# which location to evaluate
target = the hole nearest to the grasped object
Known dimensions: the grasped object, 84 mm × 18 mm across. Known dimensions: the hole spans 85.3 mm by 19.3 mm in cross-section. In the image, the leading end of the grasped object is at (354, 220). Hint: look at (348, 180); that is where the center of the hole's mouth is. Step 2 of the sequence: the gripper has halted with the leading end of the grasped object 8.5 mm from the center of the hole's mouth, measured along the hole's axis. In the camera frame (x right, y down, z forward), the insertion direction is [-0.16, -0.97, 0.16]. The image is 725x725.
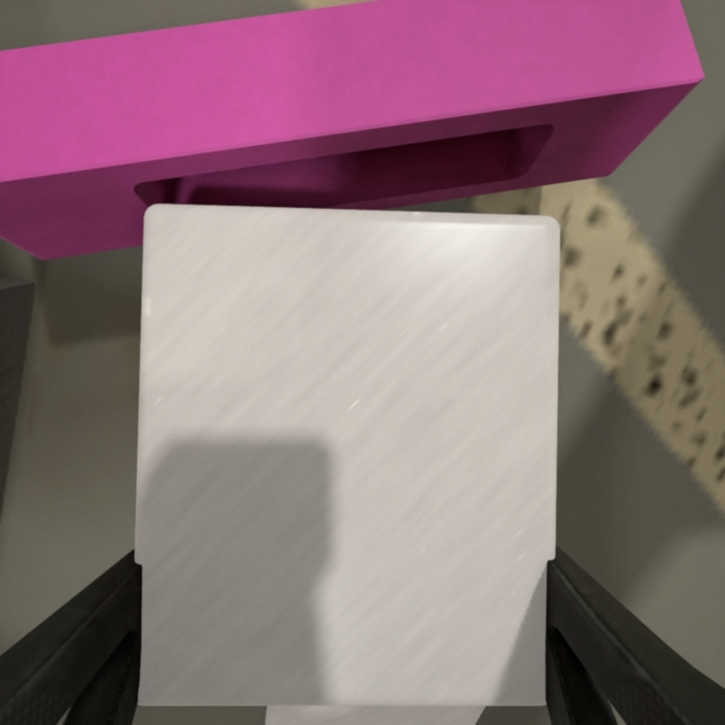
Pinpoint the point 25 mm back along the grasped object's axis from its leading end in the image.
(352, 335)
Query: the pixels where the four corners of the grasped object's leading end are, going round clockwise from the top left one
(142, 199), (562, 212), (528, 237), (176, 227)
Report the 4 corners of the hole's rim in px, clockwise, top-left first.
(127, 184), (559, 121), (524, 177), (169, 230)
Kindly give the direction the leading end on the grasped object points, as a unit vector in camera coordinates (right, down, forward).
[0.02, -1.00, 0.01]
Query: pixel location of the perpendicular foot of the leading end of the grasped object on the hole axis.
(354, 216)
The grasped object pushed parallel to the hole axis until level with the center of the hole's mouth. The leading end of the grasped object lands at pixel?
(348, 184)
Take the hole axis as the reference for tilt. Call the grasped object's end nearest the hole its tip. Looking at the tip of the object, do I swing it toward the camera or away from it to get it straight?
Away
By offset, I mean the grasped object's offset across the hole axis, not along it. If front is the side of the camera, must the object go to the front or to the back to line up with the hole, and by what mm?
To the front, 1.7 mm.
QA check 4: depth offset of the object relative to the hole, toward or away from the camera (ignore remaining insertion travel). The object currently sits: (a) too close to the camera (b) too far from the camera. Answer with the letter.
b
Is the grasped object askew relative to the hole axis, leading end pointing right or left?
Right
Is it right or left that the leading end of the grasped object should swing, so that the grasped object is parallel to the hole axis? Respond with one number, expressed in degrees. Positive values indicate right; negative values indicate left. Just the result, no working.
-10.8
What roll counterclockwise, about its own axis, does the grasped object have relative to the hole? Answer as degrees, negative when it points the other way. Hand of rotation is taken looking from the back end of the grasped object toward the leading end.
-0.7
